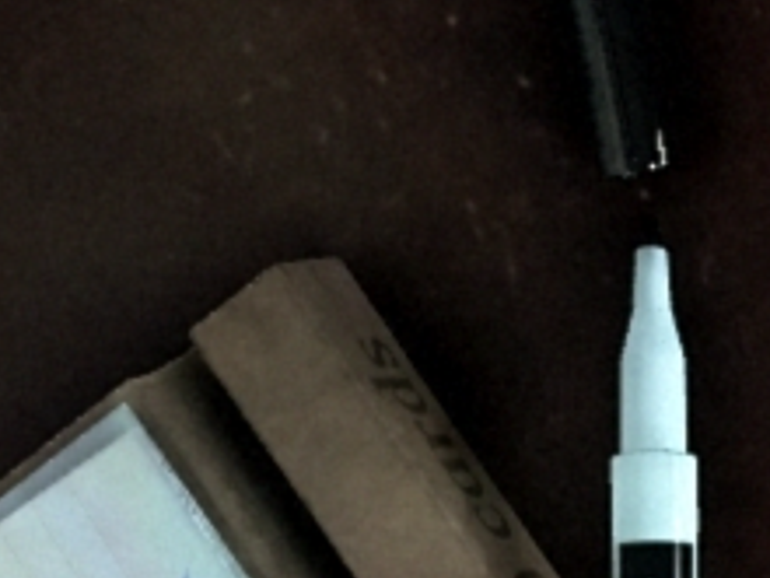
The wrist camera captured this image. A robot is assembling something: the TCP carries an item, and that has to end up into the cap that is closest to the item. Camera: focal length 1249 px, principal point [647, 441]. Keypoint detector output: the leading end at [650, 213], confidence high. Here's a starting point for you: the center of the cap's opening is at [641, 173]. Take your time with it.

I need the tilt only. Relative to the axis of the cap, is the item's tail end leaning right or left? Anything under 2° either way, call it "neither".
Left
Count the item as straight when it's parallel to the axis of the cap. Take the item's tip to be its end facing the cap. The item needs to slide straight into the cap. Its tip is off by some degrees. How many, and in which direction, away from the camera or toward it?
20.2 degrees, away from the camera.
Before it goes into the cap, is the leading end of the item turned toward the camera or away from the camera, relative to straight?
away
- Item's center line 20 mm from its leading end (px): [652, 358]
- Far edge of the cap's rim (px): [641, 174]
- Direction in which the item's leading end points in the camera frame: [-0.01, -0.99, 0.17]
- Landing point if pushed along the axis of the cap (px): [642, 174]
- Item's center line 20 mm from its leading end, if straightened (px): [680, 358]
